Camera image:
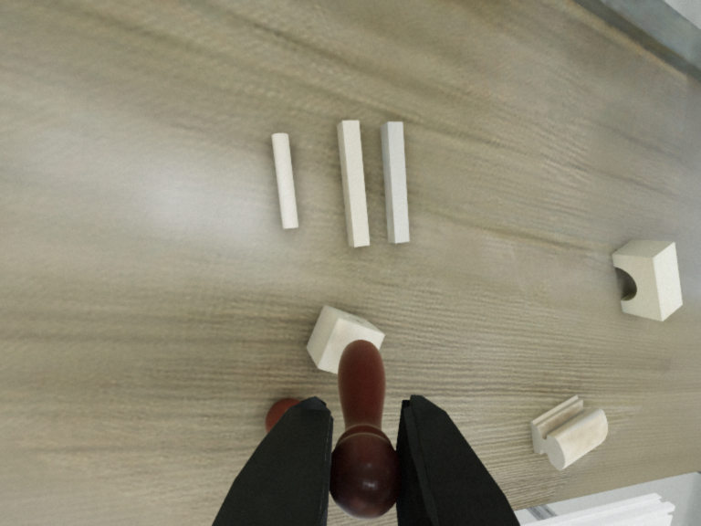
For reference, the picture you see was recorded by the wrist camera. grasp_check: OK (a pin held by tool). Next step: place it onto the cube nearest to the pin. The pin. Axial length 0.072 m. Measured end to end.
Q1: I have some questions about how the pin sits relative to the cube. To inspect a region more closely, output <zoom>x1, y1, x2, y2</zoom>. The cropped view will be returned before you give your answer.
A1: <zoom>190, 186, 530, 526</zoom>
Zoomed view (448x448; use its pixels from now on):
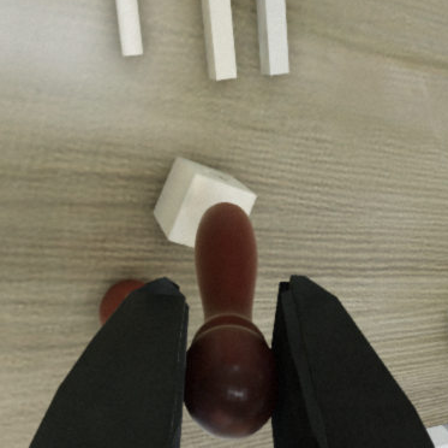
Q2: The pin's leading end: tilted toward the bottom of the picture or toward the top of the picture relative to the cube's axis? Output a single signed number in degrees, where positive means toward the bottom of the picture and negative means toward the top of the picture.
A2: -1
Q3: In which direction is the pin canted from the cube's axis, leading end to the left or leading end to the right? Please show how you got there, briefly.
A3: Leading end at (225, 225)
50 mm back along its center line: (228, 326)
If it were straight, that would be at (309, 315)
The difference has a component of 76.3 px to the left
At about 4.17 px/mm, that's 76.3 / 4.17 = 18.3 mm
Its back end leans asin(18.3 / 50) = 21° that way, so its leading end points to the right
Answer: Right
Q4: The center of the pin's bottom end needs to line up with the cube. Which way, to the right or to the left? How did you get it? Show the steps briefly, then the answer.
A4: Leading end at (225, 225), cube at (214, 217)
Gap along the axis ≈ 26.2 mm
Pushed straight on, it lands at (199, 198)
Its miss has a component of 15.1 px to the left
Scale that way ≈ 2.39 px/mm
Offset = 15.1 / 2.39 = 6.3 mm
Answer: Right
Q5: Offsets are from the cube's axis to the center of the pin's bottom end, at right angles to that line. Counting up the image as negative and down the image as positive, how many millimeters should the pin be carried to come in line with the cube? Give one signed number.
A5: +9.0 mm
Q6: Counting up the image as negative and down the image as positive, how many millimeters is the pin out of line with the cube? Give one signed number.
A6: -9.0 mm
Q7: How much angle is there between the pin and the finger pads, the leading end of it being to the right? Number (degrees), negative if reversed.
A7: 0
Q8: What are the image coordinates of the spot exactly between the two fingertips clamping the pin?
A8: (227, 336)
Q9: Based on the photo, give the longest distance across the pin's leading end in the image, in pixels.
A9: 51
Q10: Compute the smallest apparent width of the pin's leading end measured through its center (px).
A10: 48
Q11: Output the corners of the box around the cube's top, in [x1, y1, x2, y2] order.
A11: [167, 173, 258, 259]
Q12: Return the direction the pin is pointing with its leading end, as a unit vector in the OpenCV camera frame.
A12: [0.02, -0.14, 0.99]
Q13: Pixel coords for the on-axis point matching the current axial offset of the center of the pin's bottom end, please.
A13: (241, 247)
